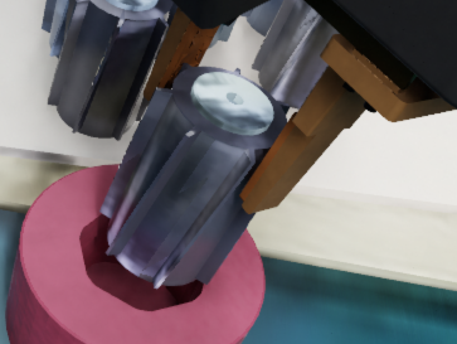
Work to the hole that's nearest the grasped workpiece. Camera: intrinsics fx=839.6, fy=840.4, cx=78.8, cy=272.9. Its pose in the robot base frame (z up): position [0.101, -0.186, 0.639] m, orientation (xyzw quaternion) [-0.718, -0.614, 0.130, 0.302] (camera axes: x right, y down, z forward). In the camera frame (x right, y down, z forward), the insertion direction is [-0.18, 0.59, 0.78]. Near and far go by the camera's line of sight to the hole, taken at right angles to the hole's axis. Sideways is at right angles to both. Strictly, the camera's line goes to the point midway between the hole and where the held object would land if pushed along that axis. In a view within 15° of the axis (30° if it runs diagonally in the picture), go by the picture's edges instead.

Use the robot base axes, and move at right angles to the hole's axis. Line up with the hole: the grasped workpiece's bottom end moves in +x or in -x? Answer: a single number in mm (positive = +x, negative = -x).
3
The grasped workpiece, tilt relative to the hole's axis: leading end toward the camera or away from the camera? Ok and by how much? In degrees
Toward, 6°
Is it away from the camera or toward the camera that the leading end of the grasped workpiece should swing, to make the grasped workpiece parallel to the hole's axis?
Away
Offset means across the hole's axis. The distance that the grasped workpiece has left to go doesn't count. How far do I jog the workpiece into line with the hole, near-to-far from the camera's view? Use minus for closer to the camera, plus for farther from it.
-5 mm
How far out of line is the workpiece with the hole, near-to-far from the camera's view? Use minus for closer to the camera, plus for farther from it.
+5 mm
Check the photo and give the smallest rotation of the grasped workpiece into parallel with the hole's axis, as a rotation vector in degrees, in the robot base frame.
[6, 3, 0]
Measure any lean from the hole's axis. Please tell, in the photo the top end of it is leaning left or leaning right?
right
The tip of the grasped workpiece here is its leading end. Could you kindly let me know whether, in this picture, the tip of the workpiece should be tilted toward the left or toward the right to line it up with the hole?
The tip should be tilted toward the right.
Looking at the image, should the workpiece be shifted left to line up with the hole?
Yes
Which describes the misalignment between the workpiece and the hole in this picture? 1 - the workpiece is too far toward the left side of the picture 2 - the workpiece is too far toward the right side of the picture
2
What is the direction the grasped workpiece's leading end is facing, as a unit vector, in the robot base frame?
[0.04, -0.11, -0.99]
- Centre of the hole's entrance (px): (144, 255)
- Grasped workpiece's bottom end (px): (157, 244)
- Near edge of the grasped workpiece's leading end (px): (143, 279)
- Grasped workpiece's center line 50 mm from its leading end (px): (209, 145)
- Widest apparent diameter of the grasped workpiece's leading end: 106 px
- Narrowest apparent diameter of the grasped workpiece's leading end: 71 px
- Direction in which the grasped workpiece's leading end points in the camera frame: [-0.28, 0.63, 0.72]
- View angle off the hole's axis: 41°
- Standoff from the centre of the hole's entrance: 3 mm
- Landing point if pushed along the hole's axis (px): (155, 248)
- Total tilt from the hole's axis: 7°
